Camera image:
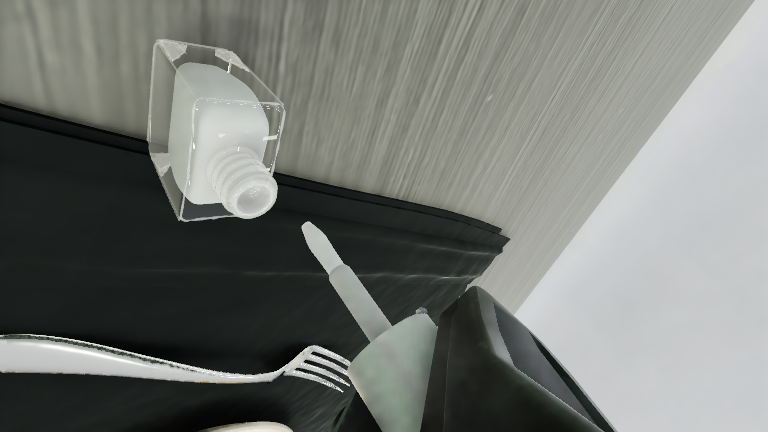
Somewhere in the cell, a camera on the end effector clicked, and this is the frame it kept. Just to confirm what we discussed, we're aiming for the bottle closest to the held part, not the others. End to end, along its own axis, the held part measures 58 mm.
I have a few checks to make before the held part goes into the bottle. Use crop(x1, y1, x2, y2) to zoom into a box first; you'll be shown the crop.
crop(150, 120, 400, 370)
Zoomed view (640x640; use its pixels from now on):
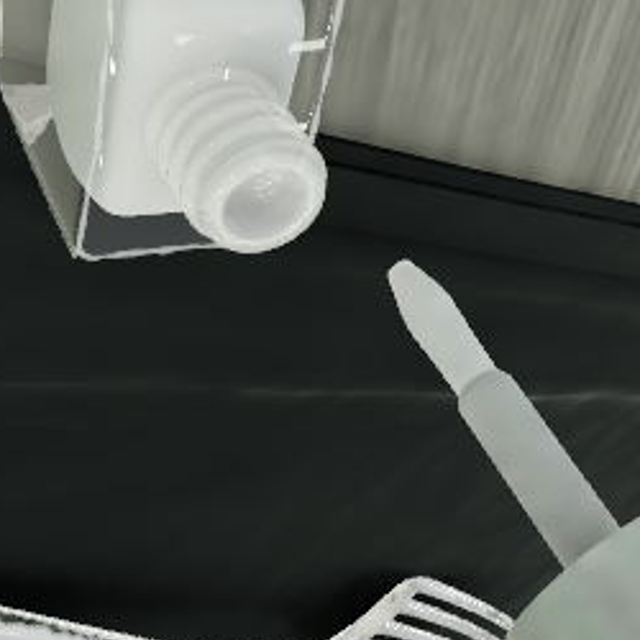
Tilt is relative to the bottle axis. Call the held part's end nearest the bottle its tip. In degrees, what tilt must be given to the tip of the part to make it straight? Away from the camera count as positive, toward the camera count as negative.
+6°
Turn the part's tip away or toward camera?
away
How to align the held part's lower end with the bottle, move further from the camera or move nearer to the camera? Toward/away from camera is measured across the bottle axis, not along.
Further
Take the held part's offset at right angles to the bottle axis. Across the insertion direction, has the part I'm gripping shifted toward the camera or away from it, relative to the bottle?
It has shifted toward the camera.
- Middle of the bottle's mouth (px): (268, 206)
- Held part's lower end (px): (400, 271)
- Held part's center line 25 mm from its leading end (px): (590, 546)
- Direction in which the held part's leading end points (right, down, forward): [-0.57, -0.69, 0.44]
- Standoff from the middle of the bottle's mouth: 15 mm
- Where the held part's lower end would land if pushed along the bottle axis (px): (317, 157)
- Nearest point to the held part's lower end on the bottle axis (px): (346, 324)
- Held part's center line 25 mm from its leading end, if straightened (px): (589, 529)
